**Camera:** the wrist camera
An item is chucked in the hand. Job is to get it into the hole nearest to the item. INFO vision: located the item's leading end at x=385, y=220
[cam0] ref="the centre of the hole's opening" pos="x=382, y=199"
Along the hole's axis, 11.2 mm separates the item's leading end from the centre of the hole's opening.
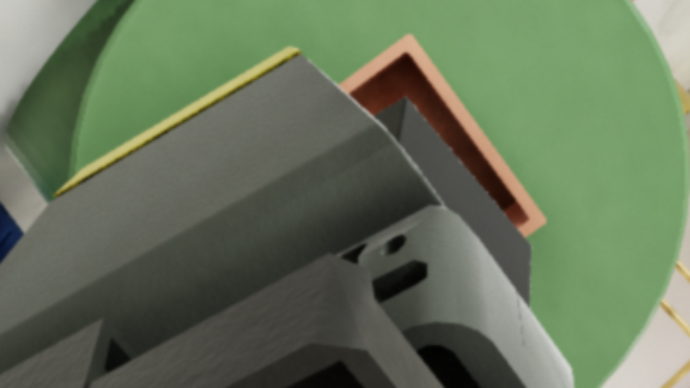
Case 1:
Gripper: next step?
Swing the item's tail end 15° to the right and 17° nearer to the camera, pivoting on its leading end. Then push it straight in.
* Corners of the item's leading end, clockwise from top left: x=239, y=195, x=406, y=95, x=532, y=246, x=367, y=331
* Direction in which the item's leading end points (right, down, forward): [0.14, -0.56, 0.82]
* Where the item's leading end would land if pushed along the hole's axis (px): x=380, y=200
